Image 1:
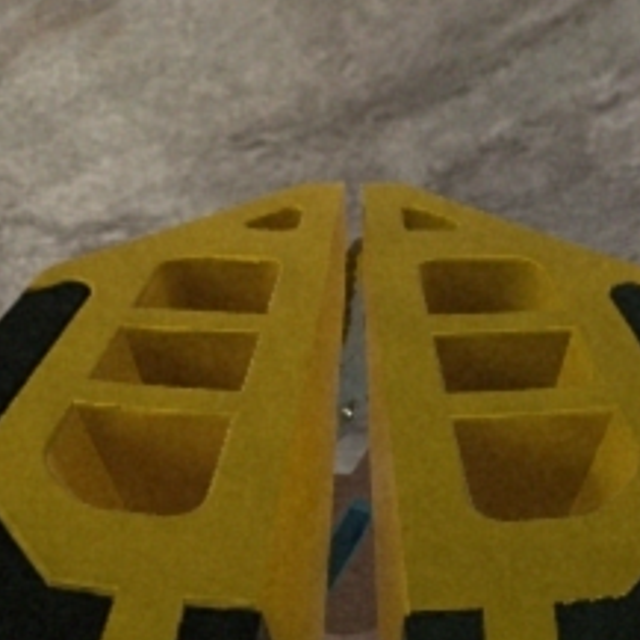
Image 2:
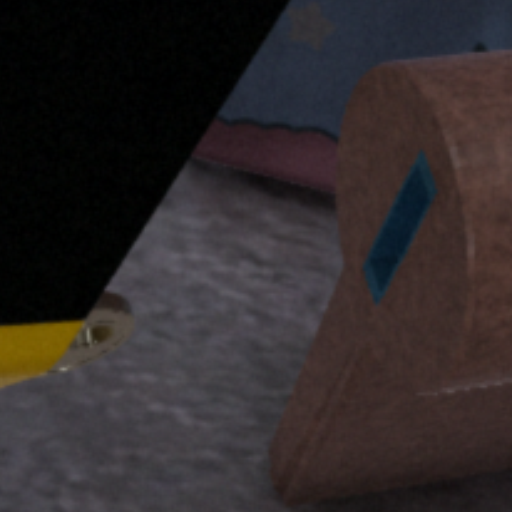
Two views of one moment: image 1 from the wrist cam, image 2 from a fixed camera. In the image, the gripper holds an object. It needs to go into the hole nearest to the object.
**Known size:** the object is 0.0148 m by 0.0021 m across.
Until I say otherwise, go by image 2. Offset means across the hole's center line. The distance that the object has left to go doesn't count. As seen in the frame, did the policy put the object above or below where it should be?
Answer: Below
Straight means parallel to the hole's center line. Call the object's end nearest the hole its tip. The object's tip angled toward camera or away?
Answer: toward
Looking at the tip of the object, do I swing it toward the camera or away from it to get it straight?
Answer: Away
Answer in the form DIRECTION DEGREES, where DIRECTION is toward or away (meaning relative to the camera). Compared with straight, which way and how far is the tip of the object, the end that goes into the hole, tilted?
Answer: toward 13
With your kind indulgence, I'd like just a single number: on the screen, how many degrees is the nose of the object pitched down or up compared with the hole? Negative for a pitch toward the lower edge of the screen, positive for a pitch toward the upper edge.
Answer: +8°
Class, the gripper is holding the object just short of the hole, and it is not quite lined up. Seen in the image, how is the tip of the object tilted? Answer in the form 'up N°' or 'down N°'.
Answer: up 8°
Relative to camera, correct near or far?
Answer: Near
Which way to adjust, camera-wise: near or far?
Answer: Near.
